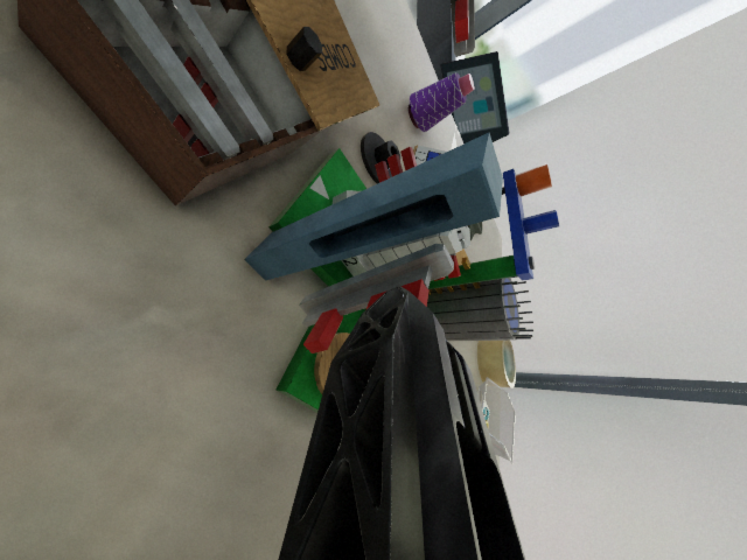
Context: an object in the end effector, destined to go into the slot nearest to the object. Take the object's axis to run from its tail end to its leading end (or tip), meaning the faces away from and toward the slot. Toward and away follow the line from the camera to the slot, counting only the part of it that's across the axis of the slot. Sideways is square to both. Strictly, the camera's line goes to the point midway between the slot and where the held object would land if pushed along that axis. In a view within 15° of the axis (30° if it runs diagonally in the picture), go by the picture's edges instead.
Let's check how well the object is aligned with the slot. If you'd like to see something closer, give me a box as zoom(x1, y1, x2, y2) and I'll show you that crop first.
zoom(220, 150, 480, 410)
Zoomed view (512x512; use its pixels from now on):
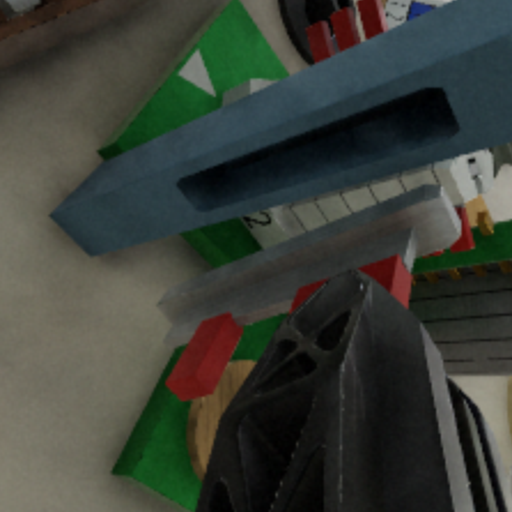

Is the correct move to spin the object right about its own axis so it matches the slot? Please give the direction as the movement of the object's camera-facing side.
yes

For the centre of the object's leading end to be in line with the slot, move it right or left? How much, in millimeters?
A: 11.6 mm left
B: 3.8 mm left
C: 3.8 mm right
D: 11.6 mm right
A

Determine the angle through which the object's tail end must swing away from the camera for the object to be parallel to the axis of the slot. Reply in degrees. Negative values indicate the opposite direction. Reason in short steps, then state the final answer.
Leading end at (291, 261)
30 mm back along its center line: (251, 351)
If it were straight, that would be at (239, 363)
The difference has a component of 13.5 px closer to the camera
At about 2.27 px/mm, that's 13.5 / 2.27 = 5.9 mm
Its tail end leans asin(5.9 / 30) = 11° that way, so its leading end points farther from the camera
So: 11

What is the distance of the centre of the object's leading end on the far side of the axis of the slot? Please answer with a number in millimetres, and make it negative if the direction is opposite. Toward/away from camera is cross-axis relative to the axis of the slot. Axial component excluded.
10.5

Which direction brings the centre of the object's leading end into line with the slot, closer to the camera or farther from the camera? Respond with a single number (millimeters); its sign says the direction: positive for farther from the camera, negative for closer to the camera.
-10.5

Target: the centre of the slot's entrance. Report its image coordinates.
(293, 162)

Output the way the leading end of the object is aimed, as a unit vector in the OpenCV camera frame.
[0.25, -0.59, 0.77]

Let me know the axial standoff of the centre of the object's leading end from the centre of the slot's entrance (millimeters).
19.5 mm

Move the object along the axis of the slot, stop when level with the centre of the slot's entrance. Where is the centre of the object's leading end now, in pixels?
(318, 210)

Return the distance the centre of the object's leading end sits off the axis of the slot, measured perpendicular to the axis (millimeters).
15.6 mm
